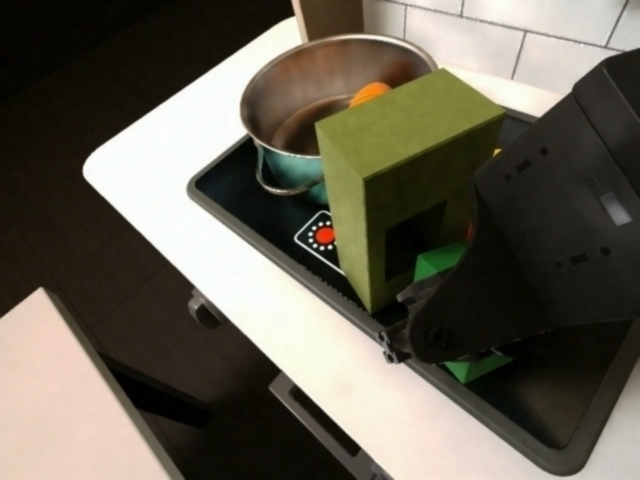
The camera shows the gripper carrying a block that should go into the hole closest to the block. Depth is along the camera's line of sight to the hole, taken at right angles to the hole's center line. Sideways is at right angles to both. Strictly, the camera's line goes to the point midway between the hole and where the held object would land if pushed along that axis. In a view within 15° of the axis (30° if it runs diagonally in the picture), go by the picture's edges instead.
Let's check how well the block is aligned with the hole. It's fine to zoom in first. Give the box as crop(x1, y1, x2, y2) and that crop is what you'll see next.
crop(310, 160, 530, 380)
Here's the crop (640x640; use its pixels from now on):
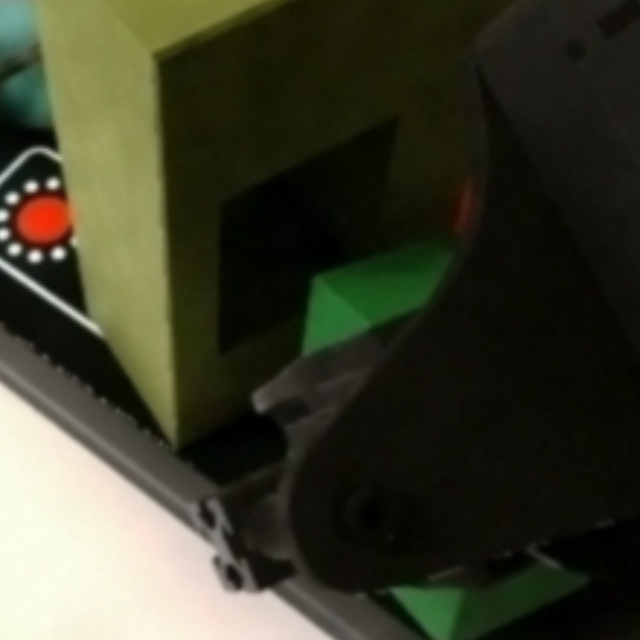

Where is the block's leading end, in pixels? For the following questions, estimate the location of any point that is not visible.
(366, 354)

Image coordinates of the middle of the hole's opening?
(301, 245)

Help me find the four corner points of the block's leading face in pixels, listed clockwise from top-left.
(311, 275), (456, 228), (412, 420), (283, 471)

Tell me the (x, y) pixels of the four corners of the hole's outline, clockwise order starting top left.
(220, 203), (401, 112), (364, 279), (217, 356)

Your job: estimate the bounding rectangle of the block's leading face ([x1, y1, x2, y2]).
[283, 228, 456, 471]

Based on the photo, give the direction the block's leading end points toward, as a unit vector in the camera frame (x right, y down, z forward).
[-0.41, -0.50, 0.76]

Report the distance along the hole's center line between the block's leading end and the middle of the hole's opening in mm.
12.1 mm

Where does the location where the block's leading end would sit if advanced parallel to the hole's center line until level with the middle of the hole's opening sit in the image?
(319, 297)

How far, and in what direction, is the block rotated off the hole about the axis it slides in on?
14.0 degrees clockwise

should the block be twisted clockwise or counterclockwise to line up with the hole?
counterclockwise

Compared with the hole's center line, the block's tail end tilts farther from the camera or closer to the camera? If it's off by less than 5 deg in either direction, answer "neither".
closer

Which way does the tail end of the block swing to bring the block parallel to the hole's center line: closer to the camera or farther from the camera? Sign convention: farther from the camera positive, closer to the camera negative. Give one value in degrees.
14.1

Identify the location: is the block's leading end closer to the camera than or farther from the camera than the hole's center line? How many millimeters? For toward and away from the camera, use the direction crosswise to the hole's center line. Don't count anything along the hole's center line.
farther, 18.8 mm

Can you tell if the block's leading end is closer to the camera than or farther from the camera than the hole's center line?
farther

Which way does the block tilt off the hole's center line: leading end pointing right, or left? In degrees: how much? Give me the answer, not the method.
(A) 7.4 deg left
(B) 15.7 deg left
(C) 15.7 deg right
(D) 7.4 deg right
A

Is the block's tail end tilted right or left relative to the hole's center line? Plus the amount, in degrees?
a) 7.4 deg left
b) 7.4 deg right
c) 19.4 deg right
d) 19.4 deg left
b
